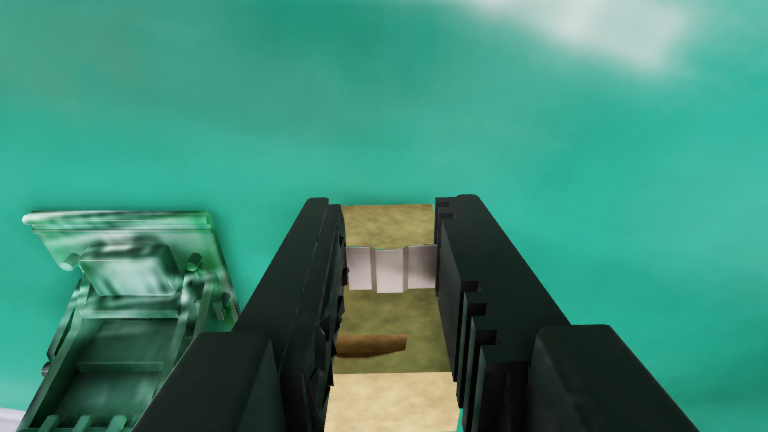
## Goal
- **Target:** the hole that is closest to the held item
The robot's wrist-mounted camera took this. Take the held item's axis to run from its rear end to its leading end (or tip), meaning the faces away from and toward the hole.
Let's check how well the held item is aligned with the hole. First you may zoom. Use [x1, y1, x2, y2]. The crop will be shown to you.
[220, 152, 500, 432]
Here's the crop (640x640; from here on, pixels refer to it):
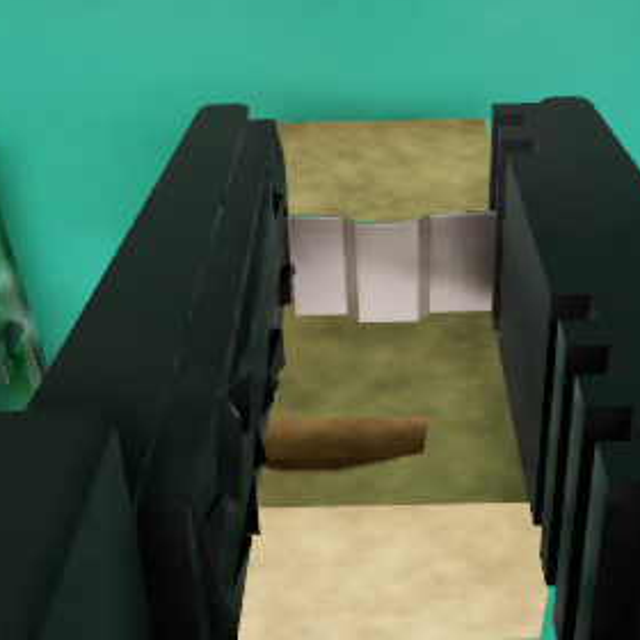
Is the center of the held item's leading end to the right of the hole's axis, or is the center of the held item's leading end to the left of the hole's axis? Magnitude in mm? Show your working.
Leading end at [397, 307], hole at [322, 443]
Gap along the axis ≈ 17.7 mm
Pushed straight in, it lands at [398, 442]
Its miss has a component of 75.0 px to the right
Scale that way ≈ 10.9 px/mm
Offset = 75.0 / 10.9 = 6.9 mm
=> 6.9 mm right
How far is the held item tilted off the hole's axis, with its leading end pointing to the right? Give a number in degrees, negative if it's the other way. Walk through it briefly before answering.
Leading end at [397, 307]
10 mm back along its center line: [396, 212]
If it were straight, that would be at [397, 212]
The difference has a component of 0.3 px to the left
At about 13.53 px/mm, that's 0.3 / 13.53 = 0.0 mm
Its rear end leans asin(0.0 / 10) = 0° that way
=> 0
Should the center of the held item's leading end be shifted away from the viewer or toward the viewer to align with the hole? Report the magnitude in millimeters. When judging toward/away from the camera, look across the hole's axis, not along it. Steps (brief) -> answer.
Leading end at [397, 307], hole at [322, 443]
Gap along the axis ≈ 17.7 mm
Pushed straight in, it lands at [398, 442]
Its miss has a component of 3.4 px toward the viewer
Scale that way ≈ 9.28 px/mm
Offset = 3.4 / 9.28 = 0.4 mm
=> 0.4 mm away
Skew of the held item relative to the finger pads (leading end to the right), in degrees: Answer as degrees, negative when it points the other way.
0
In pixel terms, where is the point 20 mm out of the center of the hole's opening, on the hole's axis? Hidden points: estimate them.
[309, 287]
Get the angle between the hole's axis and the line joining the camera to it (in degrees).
36
